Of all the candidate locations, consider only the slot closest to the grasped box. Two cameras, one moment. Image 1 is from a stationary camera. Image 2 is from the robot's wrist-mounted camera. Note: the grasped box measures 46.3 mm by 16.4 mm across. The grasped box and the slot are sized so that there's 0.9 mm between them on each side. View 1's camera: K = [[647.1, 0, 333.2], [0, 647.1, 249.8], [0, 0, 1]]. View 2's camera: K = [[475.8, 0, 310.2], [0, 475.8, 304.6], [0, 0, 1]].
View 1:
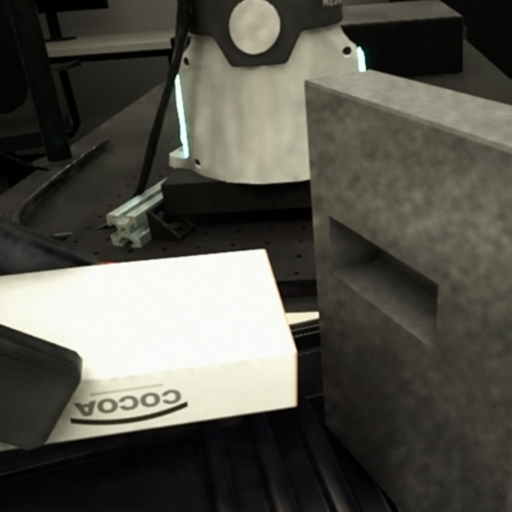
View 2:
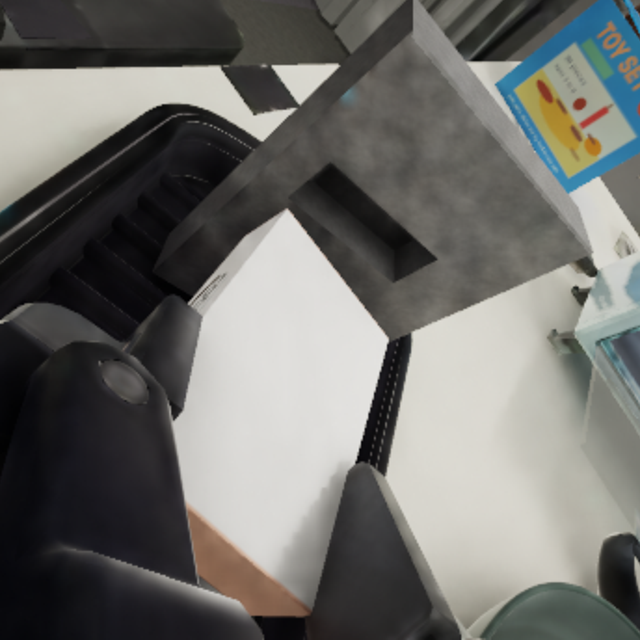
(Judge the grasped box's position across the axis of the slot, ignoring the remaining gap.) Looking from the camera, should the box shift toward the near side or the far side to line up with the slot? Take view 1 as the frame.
Near side
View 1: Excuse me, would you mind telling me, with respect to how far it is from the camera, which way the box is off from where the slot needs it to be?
Too far from the camera
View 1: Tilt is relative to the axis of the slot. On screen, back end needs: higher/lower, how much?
Lower, 12°
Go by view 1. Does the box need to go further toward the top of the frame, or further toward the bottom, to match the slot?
Further toward the top
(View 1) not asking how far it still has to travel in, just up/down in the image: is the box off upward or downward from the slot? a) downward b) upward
a
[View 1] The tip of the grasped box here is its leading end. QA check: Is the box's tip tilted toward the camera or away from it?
The tip is tilted 12° toward the camera.
